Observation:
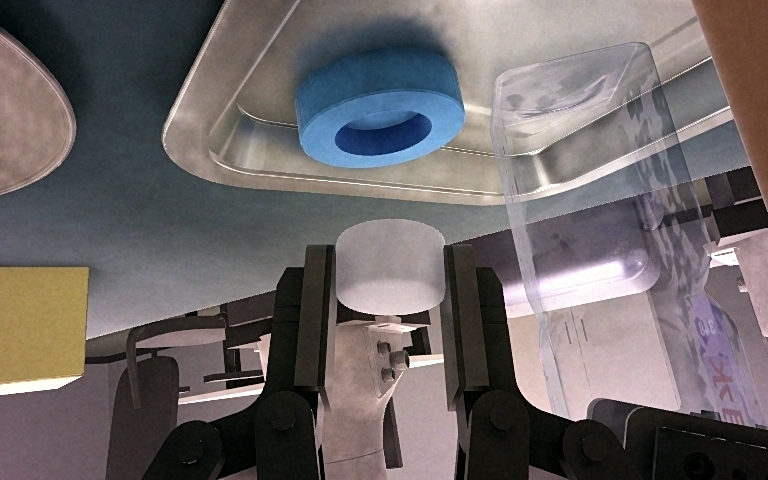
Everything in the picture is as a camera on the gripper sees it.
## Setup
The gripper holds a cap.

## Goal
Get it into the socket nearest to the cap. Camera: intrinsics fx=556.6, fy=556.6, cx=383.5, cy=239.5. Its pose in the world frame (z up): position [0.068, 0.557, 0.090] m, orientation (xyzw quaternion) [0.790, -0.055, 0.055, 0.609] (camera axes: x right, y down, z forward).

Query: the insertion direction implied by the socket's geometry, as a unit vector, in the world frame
[0.00, 0.00, -1.00]

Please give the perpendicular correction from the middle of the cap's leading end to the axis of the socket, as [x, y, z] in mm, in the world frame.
[3.6, -12.0, 0.0]

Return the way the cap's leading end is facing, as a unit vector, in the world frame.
[0.14, -0.20, -0.97]

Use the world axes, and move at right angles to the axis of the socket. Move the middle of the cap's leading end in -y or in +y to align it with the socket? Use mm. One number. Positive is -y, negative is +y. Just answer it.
+12.0

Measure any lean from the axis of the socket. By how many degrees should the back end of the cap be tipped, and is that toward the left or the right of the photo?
7.5°, toward the right.

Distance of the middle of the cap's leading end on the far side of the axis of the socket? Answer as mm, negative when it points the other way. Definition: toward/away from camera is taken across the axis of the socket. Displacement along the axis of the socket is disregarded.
-12.1

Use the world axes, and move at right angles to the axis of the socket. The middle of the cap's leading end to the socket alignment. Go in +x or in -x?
+x

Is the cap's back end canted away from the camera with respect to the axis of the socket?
no

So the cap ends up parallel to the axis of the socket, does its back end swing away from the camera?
yes

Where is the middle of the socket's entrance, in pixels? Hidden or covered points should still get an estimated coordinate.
(383, 134)

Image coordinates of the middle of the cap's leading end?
(390, 243)

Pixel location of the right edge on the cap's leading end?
(445, 241)

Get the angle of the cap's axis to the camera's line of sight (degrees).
64.2 deg

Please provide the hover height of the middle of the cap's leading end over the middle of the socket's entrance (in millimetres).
37.7 mm

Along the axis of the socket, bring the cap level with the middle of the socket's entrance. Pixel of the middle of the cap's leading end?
(370, 118)

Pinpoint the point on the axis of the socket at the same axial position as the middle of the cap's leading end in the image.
(403, 252)
